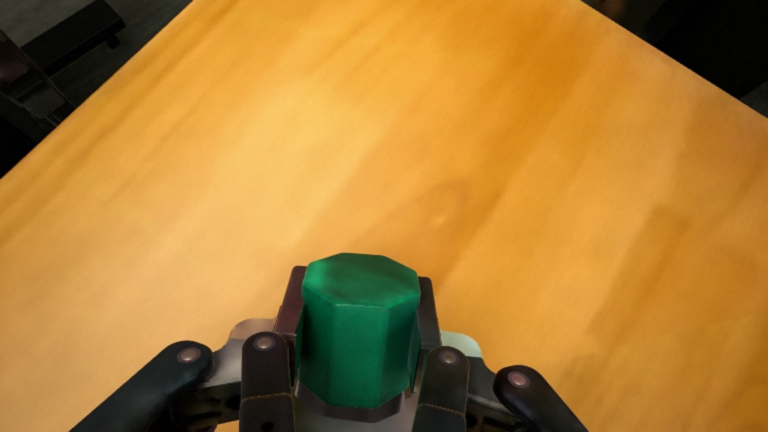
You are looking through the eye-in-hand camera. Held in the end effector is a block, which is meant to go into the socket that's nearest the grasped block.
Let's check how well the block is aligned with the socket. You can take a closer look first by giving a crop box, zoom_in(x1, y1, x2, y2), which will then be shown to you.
zoom_in(220, 212, 440, 432)
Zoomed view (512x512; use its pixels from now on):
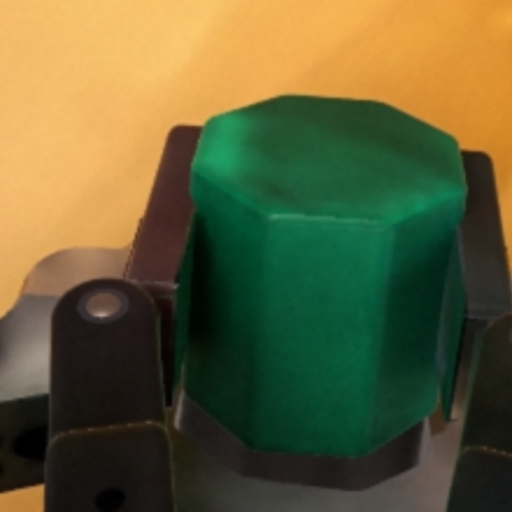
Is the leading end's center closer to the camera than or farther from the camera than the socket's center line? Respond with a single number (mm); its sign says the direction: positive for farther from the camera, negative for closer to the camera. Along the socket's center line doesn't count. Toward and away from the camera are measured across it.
0.2
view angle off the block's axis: 53°
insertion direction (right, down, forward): [-0.15, 0.98, 0.14]
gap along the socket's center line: 7.1 mm
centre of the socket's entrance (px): (305, 415)
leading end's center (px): (312, 371)
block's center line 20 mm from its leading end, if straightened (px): (331, 246)
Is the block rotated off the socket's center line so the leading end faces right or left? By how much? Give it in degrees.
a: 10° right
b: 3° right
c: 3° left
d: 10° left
b
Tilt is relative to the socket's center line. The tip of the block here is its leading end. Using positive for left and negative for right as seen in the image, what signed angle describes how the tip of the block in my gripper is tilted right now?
-3°
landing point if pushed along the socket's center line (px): (305, 414)
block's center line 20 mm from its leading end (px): (322, 257)
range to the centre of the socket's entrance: 18.9 cm
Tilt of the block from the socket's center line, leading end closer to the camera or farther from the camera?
farther
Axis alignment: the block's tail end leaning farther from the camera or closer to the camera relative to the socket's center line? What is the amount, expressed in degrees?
12° closer
